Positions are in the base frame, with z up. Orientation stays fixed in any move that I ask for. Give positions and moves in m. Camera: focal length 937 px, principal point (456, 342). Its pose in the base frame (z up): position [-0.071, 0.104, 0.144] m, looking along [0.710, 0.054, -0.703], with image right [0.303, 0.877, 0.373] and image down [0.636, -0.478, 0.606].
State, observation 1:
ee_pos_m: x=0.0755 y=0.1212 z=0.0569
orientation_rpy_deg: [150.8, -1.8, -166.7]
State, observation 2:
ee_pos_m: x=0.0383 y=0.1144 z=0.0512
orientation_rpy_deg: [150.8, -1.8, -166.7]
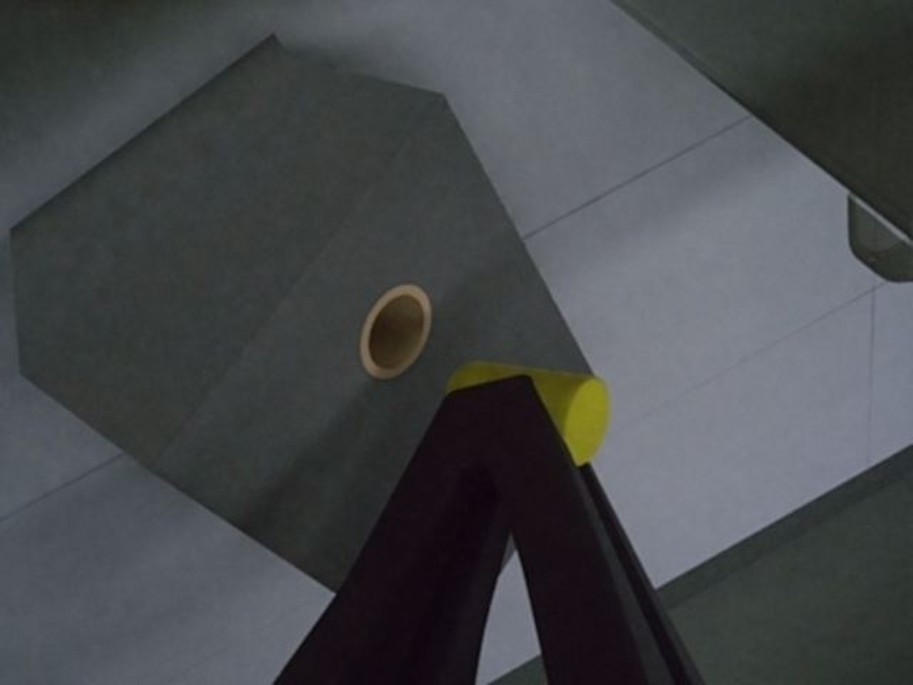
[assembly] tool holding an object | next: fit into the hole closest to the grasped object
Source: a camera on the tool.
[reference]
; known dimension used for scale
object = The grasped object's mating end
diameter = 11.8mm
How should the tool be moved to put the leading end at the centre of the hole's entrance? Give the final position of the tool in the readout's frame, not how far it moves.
x=0.0359 y=0.1109 z=0.0360
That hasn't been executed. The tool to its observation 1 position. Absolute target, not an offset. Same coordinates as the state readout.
x=0.0755 y=0.1212 z=0.0569
